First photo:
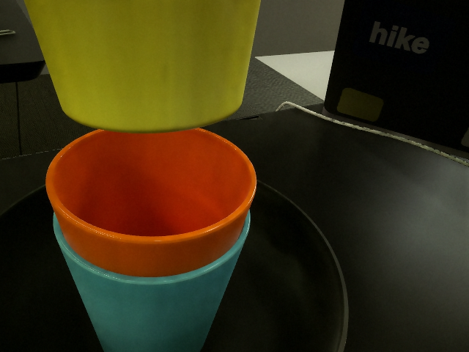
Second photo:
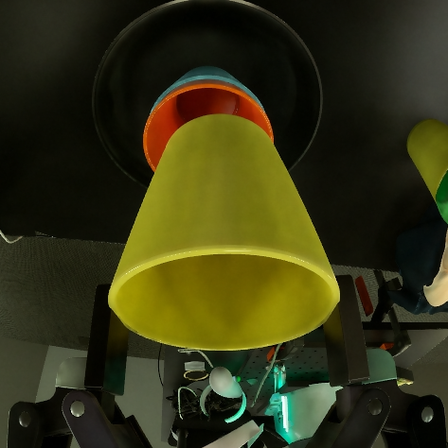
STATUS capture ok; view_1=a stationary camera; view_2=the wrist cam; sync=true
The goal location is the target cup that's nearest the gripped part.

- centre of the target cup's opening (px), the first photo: (156, 169)
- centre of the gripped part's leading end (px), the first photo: (155, 102)
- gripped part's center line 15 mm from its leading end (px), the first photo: (152, 54)
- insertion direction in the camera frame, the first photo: [-0.12, 0.81, 0.57]
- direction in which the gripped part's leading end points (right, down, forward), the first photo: [-0.03, 0.88, 0.47]
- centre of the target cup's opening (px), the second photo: (208, 145)
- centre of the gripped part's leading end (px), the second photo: (220, 159)
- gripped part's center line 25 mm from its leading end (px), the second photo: (221, 193)
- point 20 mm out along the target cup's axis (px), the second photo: (208, 161)
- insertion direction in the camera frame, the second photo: [0.02, -0.76, 0.65]
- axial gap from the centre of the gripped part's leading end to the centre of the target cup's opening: 32.4 mm
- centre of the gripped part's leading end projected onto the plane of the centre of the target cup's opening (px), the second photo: (218, 133)
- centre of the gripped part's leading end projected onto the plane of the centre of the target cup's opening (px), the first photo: (154, 184)
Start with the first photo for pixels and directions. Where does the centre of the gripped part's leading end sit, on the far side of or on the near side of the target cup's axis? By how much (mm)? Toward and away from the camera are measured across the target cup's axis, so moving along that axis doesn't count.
10.0 mm to the near side
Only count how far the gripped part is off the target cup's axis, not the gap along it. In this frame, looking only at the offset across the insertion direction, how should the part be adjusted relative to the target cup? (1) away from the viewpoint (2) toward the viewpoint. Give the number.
1
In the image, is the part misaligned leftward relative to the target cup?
Yes
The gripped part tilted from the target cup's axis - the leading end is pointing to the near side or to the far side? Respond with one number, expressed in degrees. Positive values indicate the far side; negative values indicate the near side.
-8
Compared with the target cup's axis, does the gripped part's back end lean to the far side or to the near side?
far side
